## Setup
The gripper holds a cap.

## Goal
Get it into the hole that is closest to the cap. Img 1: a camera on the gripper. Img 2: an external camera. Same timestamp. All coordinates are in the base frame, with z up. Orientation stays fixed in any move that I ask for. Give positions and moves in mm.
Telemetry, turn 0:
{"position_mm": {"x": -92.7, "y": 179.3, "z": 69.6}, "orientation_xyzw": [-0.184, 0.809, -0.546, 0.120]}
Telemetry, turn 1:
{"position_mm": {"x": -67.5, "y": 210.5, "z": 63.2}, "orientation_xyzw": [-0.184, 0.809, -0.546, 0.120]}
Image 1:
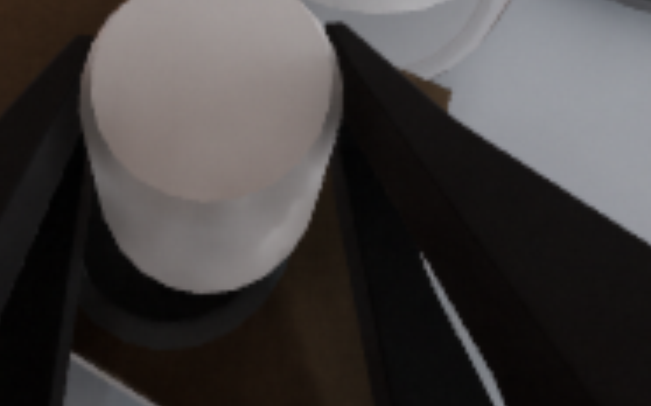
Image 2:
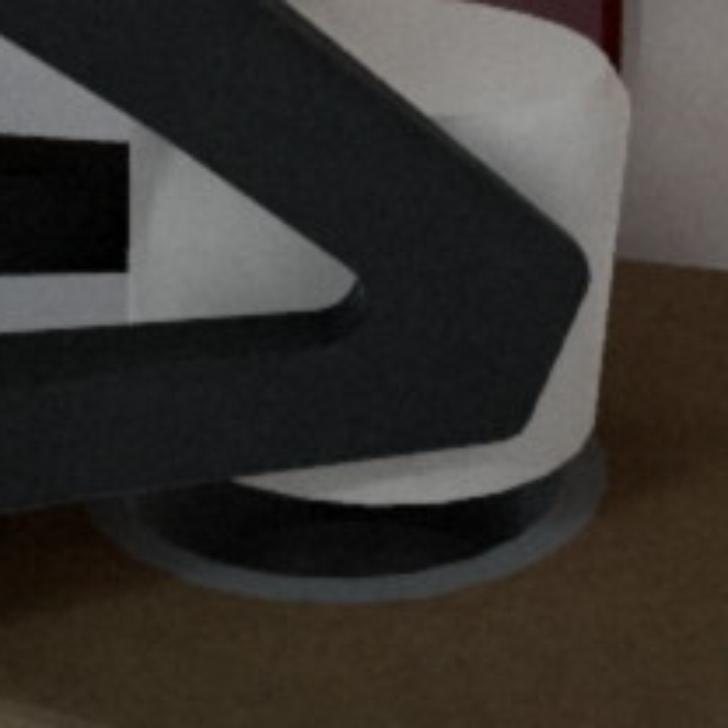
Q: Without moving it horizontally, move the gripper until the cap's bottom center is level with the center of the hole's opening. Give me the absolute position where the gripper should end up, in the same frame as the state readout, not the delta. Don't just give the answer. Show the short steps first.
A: Now at {"x": -67.5, "y": 210.5, "z": 63.2}
Move by {"x": 0.0, "y": 0.0, "z": -9.6}
x: -67.5 + 0.0 = -67.5
y: 210.5 + 0.0 = 210.5
z: 63.2 - 9.6 = 53.6
So: {"x": -67.5, "y": 210.5, "z": 53.6}
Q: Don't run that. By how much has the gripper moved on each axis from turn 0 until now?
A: {"x": 25.2, "y": 31.2, "z": -6.4}
